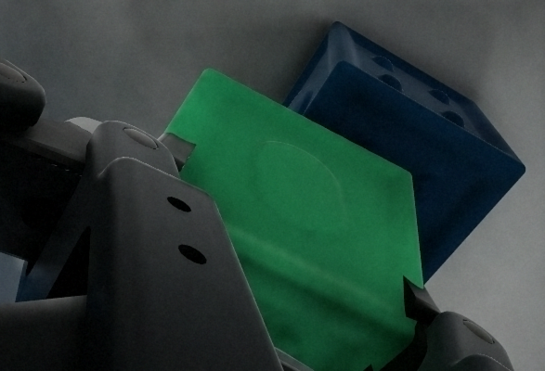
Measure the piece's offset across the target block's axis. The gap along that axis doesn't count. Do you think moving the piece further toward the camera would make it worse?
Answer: Yes
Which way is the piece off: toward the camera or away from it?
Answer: Toward the camera, 2.0 mm.
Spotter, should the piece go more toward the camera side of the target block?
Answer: No
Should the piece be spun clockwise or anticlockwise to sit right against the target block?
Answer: clockwise
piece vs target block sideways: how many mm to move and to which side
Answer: 27.9 mm, right
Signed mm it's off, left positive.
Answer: 27.9 mm
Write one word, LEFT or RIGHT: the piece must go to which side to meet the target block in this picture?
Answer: RIGHT
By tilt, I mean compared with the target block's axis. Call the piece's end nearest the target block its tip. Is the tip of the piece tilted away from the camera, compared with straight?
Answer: No
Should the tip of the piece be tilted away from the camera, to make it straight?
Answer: Yes
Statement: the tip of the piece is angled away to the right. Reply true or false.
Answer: true
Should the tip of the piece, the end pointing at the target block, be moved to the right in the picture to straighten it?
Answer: No
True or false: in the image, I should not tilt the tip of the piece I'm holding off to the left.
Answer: False
